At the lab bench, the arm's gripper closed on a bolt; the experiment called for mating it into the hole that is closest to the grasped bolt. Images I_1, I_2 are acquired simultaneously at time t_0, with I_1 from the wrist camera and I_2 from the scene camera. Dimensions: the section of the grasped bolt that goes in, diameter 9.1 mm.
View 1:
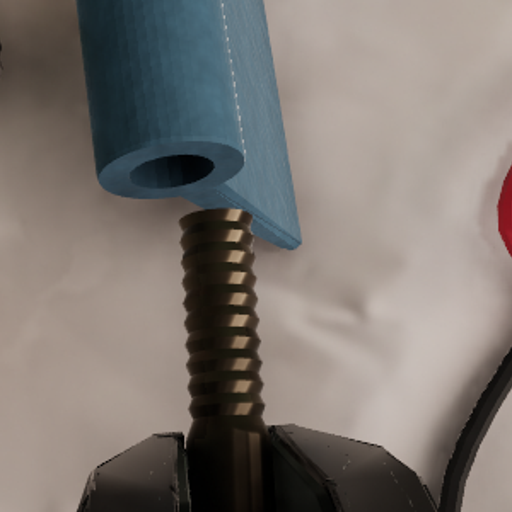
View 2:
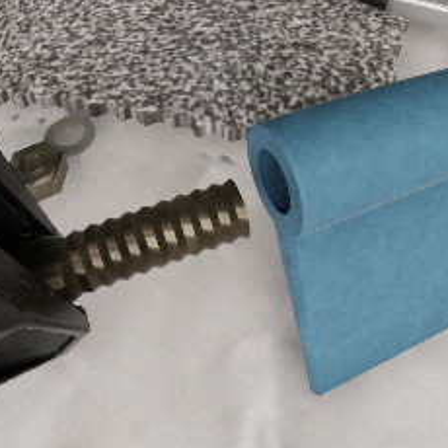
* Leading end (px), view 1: (215, 220)
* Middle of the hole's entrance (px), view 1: (171, 172)
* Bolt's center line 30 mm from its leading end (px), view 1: (231, 490)
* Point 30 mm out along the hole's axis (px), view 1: (205, 426)
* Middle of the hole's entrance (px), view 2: (273, 181)
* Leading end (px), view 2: (238, 208)
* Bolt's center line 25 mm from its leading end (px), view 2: (55, 272)
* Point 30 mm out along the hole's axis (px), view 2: (72, 263)
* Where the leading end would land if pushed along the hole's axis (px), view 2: (288, 189)
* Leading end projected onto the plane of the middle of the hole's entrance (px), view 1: (206, 158)

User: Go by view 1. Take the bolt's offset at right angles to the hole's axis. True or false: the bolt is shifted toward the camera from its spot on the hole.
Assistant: True

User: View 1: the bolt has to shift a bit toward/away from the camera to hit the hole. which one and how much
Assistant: away, 2.5 mm

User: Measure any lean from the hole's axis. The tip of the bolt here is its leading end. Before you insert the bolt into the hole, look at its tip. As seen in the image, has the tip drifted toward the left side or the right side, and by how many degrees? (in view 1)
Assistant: The right side, 4 degrees

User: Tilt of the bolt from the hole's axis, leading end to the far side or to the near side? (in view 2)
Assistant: Near side

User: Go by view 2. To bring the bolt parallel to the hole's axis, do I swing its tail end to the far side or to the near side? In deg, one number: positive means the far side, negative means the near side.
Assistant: -3
